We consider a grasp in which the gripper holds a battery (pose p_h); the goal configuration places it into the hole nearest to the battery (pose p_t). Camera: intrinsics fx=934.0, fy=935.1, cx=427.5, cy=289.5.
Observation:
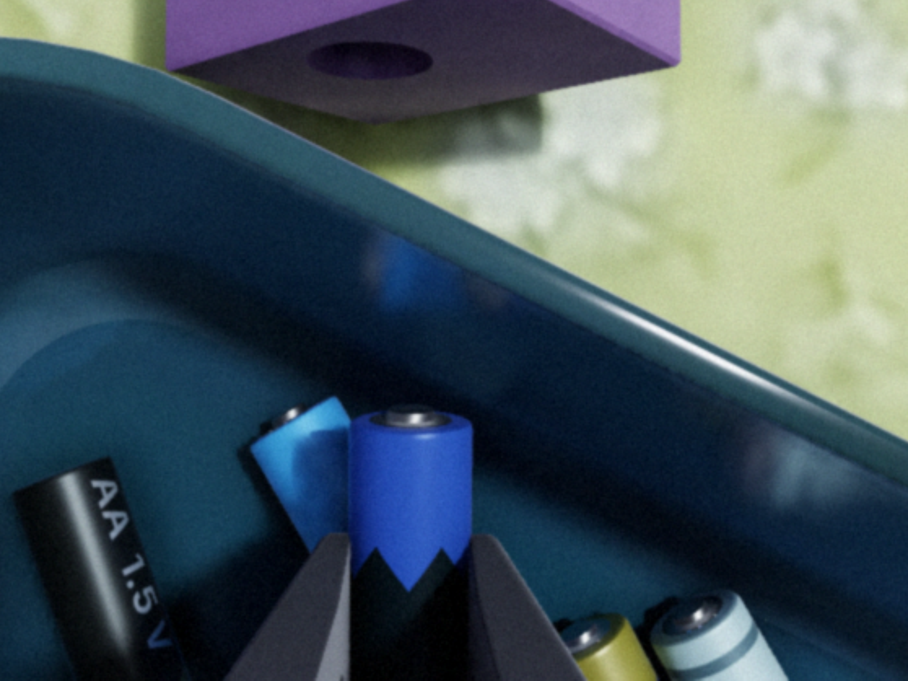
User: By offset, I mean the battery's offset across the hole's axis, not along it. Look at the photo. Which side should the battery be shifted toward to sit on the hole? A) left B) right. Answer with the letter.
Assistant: A

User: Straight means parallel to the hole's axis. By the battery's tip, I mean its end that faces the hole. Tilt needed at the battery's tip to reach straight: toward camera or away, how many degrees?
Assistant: Away, 6°

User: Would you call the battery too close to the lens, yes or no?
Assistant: Yes
